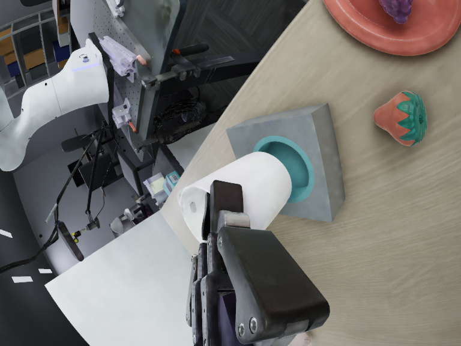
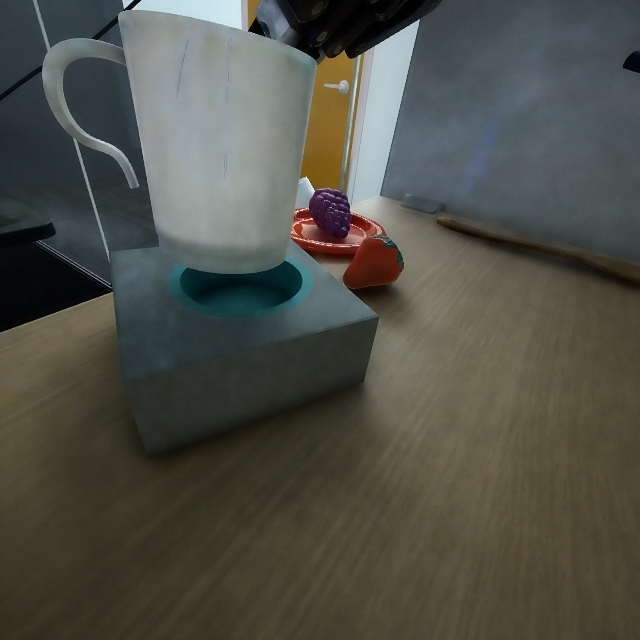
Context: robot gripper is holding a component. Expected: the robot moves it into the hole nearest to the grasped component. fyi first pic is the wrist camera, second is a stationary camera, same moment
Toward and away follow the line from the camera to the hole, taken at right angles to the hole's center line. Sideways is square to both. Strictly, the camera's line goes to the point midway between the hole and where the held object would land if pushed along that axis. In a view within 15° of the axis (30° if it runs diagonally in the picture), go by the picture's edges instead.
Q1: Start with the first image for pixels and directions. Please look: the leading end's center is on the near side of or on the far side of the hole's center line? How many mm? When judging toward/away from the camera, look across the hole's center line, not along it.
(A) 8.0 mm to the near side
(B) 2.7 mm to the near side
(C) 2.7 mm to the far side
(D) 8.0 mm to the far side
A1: D
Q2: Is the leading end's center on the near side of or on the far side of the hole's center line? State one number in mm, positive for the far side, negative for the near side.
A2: 8.0
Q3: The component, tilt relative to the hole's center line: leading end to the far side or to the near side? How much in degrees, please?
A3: 5° to the far side
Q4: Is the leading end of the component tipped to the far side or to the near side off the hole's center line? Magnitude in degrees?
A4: 5° to the far side
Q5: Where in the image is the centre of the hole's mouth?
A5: [280, 171]
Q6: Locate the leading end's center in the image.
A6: [264, 180]
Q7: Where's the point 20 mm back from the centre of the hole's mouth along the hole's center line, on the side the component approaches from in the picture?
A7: [270, 180]
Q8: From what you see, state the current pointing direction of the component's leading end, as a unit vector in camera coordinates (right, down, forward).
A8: [0.63, -0.43, 0.65]
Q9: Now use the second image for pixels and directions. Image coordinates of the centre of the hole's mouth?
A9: [243, 277]
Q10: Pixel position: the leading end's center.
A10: [226, 248]
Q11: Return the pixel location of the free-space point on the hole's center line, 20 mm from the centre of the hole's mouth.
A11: [242, 244]
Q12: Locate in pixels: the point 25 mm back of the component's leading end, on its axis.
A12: [226, 198]
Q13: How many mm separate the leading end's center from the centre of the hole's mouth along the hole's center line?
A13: 19.0 mm
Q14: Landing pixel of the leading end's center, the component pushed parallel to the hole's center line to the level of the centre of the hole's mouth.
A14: [228, 280]
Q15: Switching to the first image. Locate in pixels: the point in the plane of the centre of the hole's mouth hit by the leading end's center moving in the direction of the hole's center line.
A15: [274, 172]
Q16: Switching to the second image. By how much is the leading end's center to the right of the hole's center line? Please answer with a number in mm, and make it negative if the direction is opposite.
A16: -8.2
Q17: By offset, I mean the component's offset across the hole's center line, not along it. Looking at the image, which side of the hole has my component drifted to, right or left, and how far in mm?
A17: Left, 8.2 mm
